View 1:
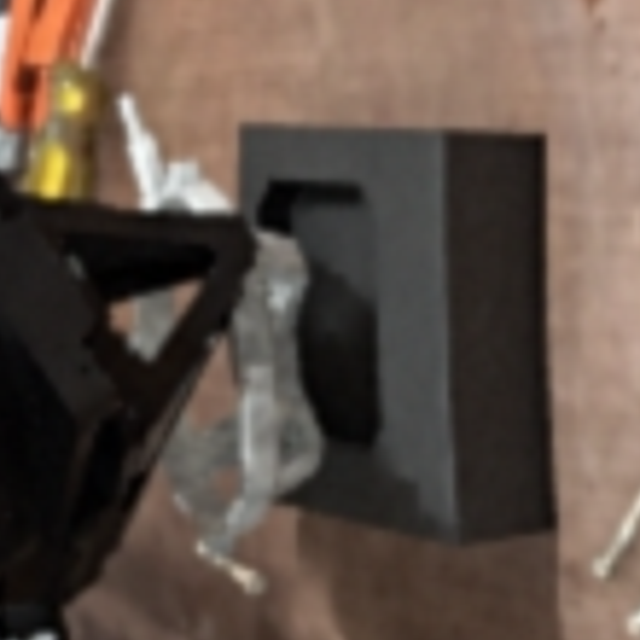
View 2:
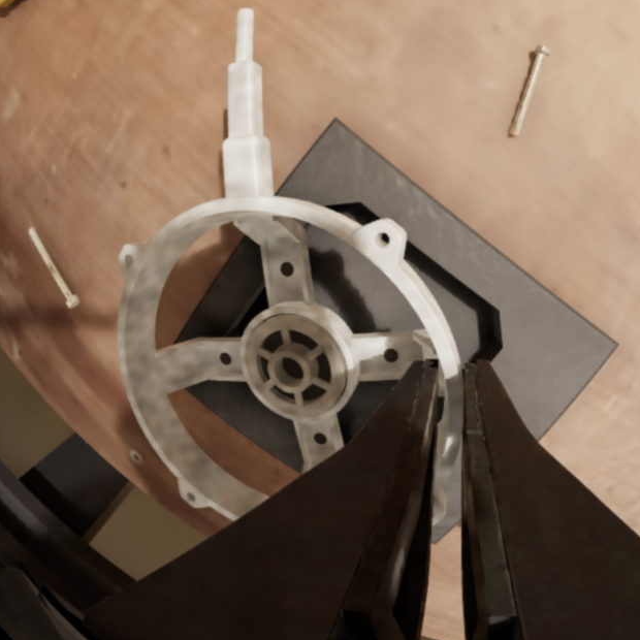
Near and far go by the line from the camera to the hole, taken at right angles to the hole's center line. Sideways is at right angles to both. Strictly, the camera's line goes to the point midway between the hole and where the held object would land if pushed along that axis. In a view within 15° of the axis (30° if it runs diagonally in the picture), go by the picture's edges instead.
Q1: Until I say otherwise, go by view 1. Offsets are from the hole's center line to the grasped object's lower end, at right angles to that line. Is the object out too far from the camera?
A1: Yes

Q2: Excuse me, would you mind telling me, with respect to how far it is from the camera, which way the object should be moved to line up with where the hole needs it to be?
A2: Nearer the camera

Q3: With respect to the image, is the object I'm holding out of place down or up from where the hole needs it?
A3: down

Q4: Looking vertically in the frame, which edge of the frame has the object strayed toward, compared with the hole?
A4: The bottom edge

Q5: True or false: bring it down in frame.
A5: False

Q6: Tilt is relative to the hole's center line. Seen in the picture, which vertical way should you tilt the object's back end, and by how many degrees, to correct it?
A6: Up, 3°

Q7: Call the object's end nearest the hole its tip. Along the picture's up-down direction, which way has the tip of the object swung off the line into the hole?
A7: Upward

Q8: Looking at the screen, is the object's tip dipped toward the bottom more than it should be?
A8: No

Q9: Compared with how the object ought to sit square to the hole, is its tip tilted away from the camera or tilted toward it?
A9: Toward it
